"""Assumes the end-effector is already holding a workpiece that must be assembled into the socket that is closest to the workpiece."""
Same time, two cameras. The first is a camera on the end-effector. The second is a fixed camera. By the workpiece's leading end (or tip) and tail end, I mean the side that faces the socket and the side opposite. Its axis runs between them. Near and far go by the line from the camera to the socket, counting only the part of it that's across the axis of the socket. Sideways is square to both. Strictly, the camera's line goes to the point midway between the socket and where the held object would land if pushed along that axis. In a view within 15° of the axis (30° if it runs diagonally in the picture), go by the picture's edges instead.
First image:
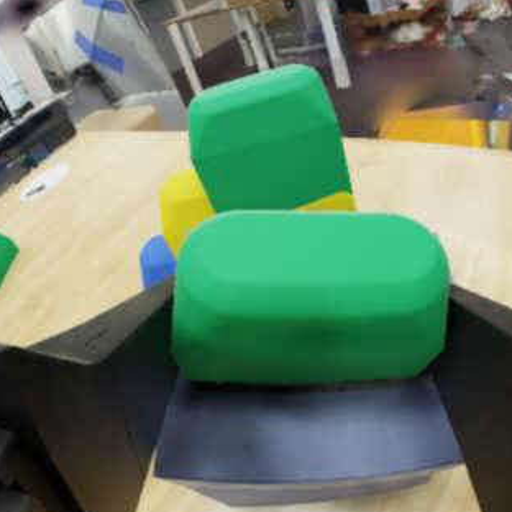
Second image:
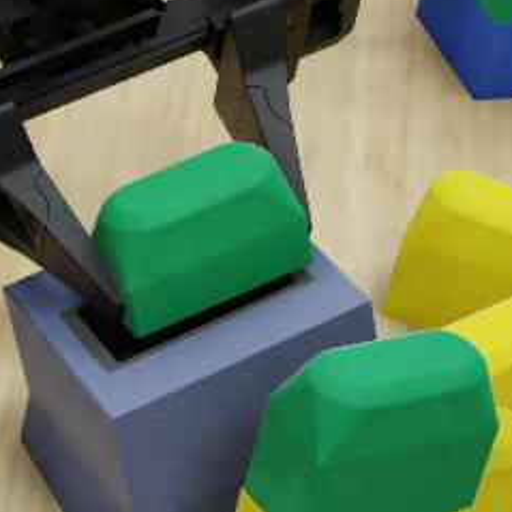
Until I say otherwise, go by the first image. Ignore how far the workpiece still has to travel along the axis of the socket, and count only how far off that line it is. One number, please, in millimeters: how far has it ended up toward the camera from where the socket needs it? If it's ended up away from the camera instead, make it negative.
+4 mm

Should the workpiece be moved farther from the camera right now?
Yes

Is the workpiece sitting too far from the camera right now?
No

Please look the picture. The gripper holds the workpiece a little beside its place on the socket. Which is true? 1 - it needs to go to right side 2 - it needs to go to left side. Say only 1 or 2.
1
